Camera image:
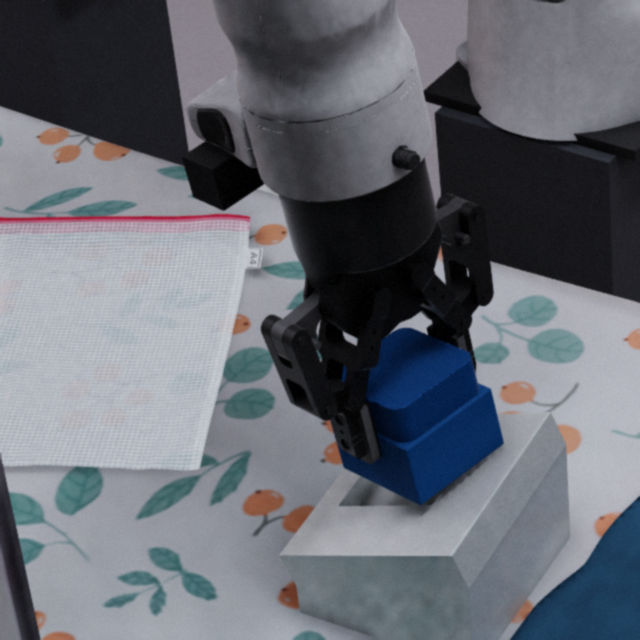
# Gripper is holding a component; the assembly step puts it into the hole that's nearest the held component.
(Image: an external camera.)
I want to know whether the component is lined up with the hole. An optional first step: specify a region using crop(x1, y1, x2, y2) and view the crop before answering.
crop(260, 260, 640, 640)
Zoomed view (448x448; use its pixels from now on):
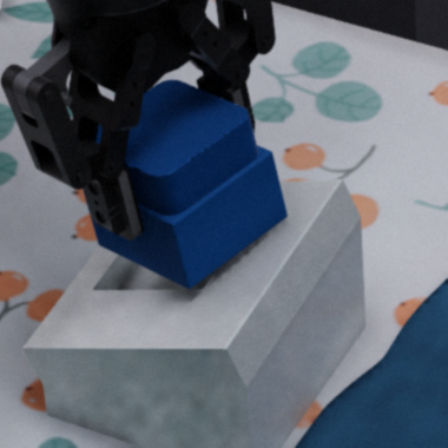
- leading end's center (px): (192, 231)
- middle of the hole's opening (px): (179, 244)
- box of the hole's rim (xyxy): [91, 199, 266, 290]
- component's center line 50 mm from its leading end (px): (169, 142)
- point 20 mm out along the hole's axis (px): (161, 210)
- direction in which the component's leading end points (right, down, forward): [0.23, 0.82, 0.52]
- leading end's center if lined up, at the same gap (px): (171, 229)
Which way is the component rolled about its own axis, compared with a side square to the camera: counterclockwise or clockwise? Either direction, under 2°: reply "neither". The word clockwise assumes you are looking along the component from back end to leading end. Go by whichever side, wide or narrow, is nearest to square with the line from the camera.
counterclockwise
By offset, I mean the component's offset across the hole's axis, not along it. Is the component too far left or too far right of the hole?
right
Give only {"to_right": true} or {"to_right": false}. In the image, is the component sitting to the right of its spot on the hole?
{"to_right": true}
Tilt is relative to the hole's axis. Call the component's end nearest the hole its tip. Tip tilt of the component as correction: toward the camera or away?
As correction, the tip should be tilted 6° toward the camera.
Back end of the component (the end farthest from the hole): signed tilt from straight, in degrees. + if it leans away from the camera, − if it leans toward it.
-6°
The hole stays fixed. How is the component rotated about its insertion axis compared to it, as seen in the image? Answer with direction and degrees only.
clockwise 18 degrees
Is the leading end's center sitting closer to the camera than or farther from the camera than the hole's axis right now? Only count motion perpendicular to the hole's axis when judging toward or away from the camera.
closer
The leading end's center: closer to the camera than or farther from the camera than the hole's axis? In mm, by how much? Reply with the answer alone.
closer, 11.0 mm
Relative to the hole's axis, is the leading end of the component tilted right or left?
left
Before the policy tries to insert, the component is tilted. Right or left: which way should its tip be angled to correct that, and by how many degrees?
Right, 10 degrees
